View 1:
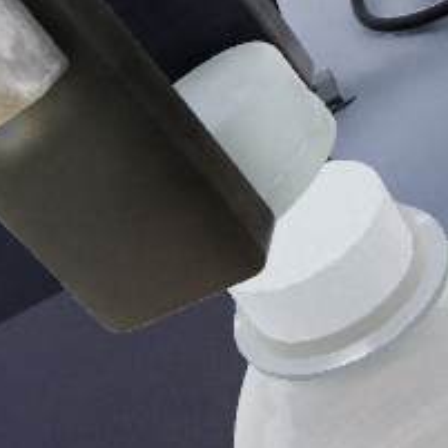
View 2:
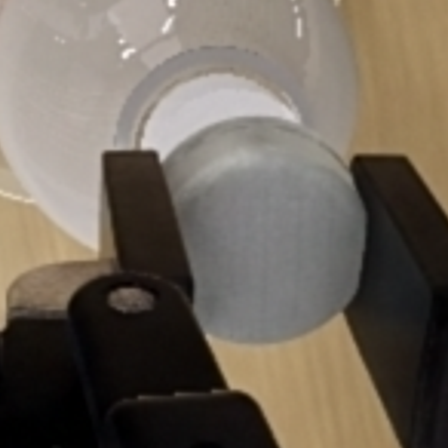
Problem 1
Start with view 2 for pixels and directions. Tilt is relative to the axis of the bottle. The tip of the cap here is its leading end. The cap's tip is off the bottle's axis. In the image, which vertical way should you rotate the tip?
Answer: Down

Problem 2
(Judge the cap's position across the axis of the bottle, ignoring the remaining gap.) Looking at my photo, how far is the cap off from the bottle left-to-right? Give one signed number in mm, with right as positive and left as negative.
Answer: +1.1 mm

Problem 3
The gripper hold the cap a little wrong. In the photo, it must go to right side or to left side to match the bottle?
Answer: Left side

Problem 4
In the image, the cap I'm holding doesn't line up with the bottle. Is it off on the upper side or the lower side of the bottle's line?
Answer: lower

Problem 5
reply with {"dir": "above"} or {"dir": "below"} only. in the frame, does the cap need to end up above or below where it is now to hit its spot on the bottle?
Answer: {"dir": "above"}

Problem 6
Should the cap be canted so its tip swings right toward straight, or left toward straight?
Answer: Left

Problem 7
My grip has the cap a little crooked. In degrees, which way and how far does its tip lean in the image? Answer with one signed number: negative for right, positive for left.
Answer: -3°

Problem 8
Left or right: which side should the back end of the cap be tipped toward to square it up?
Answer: Right
